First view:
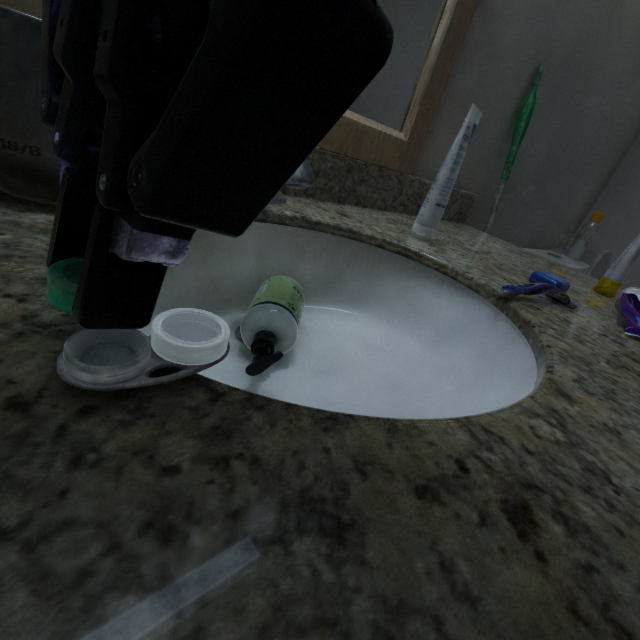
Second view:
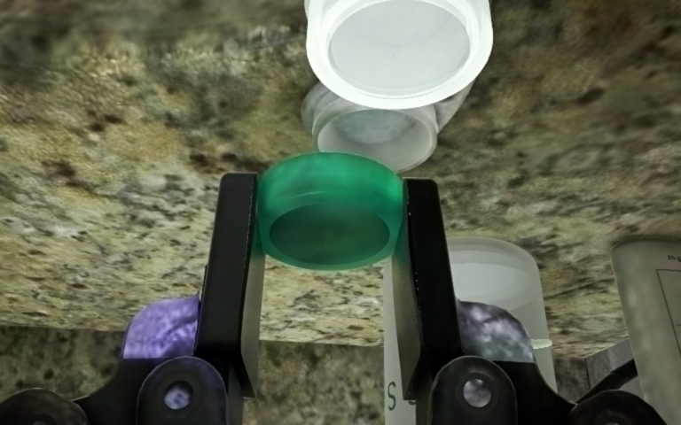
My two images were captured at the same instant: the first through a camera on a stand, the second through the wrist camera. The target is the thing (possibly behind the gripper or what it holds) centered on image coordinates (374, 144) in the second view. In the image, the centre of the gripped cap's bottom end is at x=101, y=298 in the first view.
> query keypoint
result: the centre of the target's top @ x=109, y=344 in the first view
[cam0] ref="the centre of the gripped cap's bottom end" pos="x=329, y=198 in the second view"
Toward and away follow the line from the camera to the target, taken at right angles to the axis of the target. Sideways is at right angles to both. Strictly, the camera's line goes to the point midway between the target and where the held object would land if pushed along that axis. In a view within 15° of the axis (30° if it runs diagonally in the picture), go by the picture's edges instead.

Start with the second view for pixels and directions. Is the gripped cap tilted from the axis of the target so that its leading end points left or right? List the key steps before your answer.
Leading end at x=329, y=198
10 mm back along its center line: x=329, y=240
If it were straight, that would be at x=328, y=243
The difference has a component of 1.5 px right
At about 5.12 px/mm, that's 1.5 / 5.12 = 0.3 mm
Its tail end leans asin(0.3 / 10) = 2° that way, so its leading end points left
Answer: Left

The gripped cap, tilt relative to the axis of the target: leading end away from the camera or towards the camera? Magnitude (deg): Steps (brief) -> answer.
Leading end at x=329, y=198
10 mm back along its center line: x=329, y=240
If it were straight, that would be at x=328, y=243
The difference has a component of 2.2 px towards the camera
At about 2.11 px/mm, that's 2.2 / 2.11 = 1.0 mm
Its tail end leans asin(1.0 / 10) = 6° that way, so its leading end points away from the camera
Answer: Away, 6°

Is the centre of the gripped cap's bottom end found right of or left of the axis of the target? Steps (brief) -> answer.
Leading end at x=329, y=198, target at x=374, y=144
Gap along the axis ≈ 13.7 mm
Pushed straight on, it lands at x=331, y=142
Its miss has a component of 43.0 px left
Scale that way ≈ 4.65 px/mm
Offset = 43.0 / 4.65 = 9.2 mm
Answer: Left

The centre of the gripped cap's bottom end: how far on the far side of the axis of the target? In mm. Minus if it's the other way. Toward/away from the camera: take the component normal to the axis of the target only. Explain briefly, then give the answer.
The second view: leading end at x=329, y=198, target at x=374, y=144
The first view: leading end at x=101, y=298, target at x=109, y=344
Let g be the gap along the axis, d the offset away from the second view's camera, and s the offset to the right in the second view
s ≈ -9.2 mm
In the second view it looks 10.7 mm out along the axis: 0.83 g + 0.56 d + 0.02 s = 10.7
In the first view it looks -2.4 mm across the axis (right is positive): -0.94 d + 0.35 s = -2.4
Solving: g = 13.7 mm, d = -0.9 mm
Answer: -0.9
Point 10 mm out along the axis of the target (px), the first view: x=109, y=320
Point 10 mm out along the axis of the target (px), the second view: x=374, y=185
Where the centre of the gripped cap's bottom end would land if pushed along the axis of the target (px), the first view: x=102, y=330

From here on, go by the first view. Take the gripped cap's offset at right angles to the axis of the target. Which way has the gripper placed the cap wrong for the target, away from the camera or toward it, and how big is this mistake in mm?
Away from the camera, 9.0 mm.

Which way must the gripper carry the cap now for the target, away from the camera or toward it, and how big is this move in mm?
Toward the camera, 9.0 mm.
